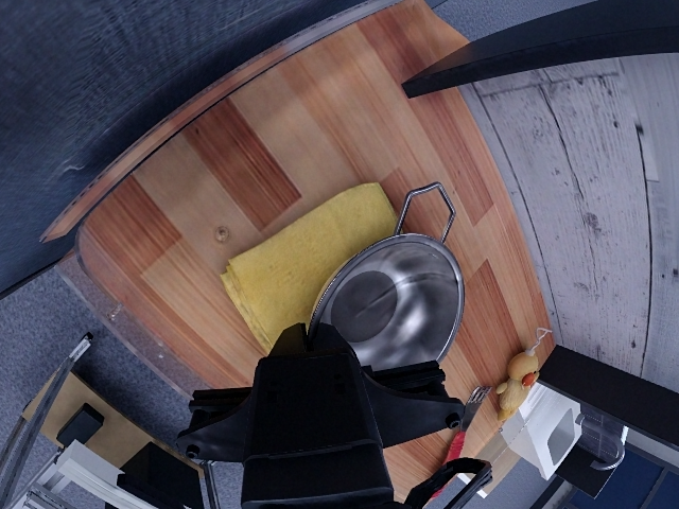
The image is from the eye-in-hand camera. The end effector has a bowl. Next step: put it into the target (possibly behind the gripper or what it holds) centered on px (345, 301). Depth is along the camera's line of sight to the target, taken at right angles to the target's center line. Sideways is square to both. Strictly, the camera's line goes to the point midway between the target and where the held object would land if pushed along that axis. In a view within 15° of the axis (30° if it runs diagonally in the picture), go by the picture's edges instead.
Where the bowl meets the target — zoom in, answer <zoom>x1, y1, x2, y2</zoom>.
<zoom>150, 120, 510, 480</zoom>
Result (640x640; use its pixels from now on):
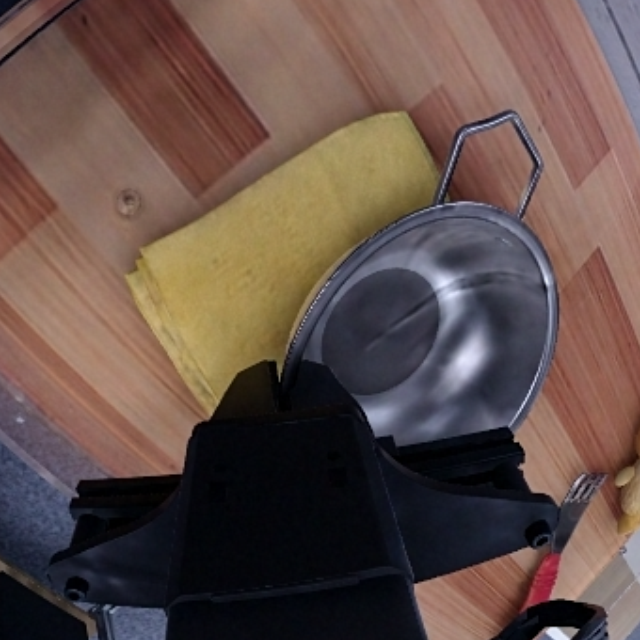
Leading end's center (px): (382, 333)
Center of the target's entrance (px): (348, 323)
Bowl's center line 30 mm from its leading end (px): (437, 375)
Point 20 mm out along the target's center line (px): (378, 342)
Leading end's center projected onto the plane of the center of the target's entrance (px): (374, 328)
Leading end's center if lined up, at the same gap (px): (355, 328)
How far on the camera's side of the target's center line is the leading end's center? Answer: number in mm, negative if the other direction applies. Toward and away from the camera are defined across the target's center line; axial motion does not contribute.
-9
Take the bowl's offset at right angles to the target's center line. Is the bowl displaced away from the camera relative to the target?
Yes
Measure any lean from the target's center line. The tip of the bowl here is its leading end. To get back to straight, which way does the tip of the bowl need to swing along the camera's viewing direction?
Away from the camera
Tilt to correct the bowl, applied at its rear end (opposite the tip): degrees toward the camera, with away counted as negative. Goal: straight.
6°
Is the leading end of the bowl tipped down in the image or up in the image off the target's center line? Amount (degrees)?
Up, 4°
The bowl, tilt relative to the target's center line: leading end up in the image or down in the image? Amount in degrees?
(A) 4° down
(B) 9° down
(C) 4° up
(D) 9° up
C
